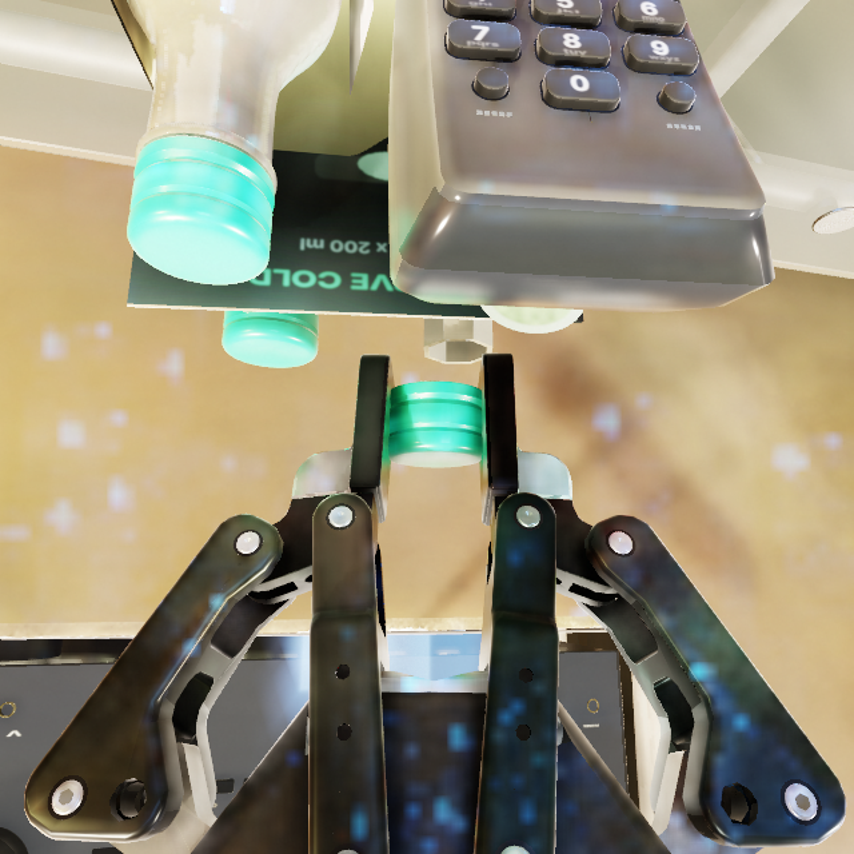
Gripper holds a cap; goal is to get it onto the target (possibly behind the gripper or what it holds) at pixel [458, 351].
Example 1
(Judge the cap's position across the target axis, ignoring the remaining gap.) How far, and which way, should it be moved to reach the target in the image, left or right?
6.0 mm right
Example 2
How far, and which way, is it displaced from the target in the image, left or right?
6.0 mm left
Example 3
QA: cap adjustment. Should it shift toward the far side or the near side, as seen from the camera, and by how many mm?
Far side, 12.4 mm
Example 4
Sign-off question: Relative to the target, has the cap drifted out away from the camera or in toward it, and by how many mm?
In toward the camera, 12.4 mm
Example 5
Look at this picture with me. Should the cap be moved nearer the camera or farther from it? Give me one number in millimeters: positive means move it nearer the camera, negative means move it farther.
-12.4 mm
